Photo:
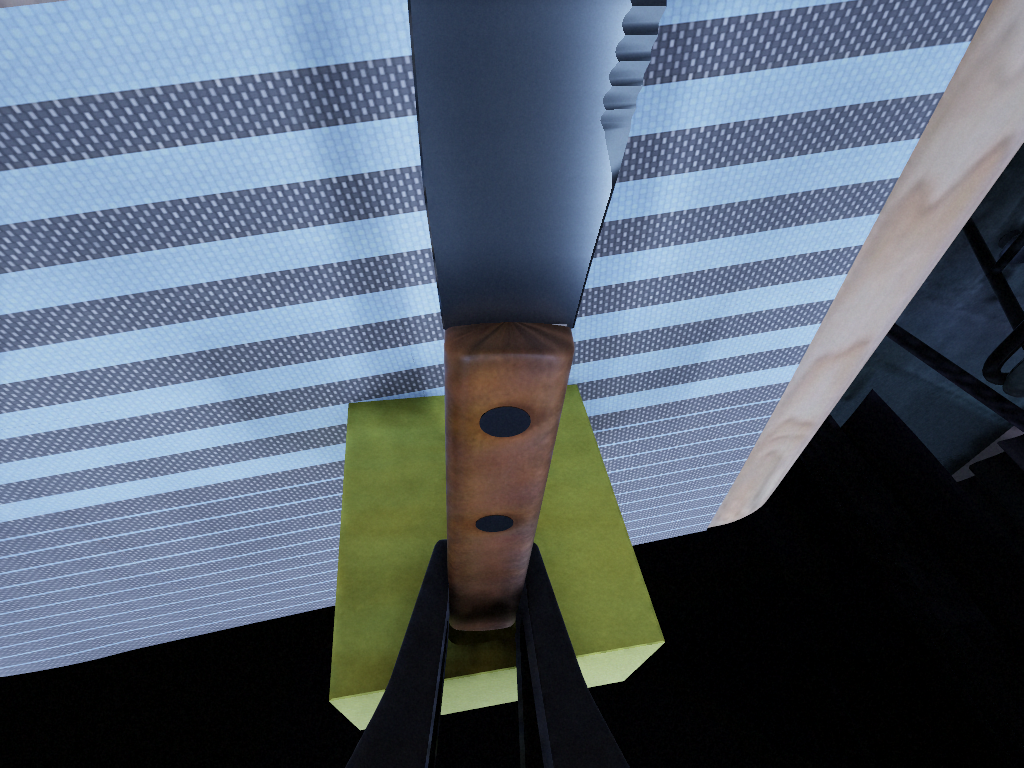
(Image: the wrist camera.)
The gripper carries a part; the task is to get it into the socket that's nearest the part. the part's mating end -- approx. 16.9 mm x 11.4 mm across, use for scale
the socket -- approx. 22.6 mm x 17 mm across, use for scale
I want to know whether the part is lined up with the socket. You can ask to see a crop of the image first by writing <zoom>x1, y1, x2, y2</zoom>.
<zoom>360, 470, 590, 700</zoom>
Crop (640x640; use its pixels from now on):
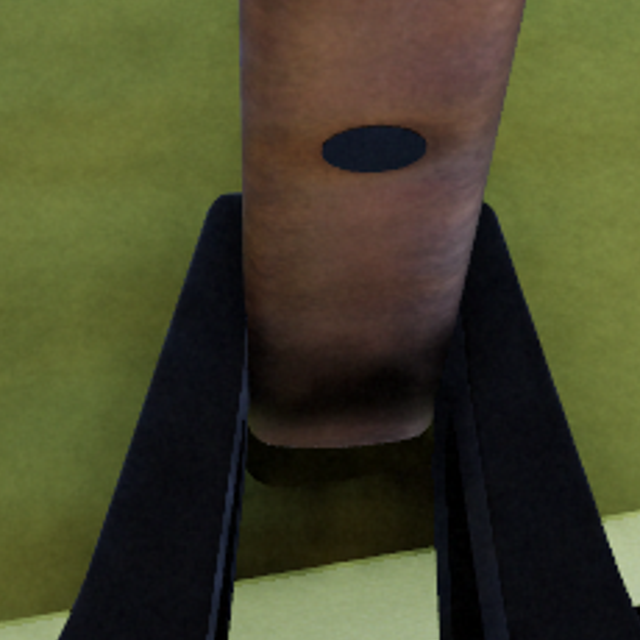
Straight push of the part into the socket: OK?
No. Twist the part 6° counterclockwise, as seen from its tail end. Then guide it straight in.
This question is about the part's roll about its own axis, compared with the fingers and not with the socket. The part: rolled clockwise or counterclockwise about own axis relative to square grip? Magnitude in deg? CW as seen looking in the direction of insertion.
2° counterclockwise
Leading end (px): (336, 386)
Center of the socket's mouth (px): (353, 380)
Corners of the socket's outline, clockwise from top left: (228, 307), (453, 275), (487, 456), (242, 496)
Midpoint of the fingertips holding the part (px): (349, 220)
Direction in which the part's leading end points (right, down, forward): [-0.07, 0.65, 0.75]
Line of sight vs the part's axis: 16°
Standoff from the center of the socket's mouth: 3.9 mm
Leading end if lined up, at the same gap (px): (355, 366)
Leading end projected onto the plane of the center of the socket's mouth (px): (336, 400)
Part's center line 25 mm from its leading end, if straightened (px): (344, 281)
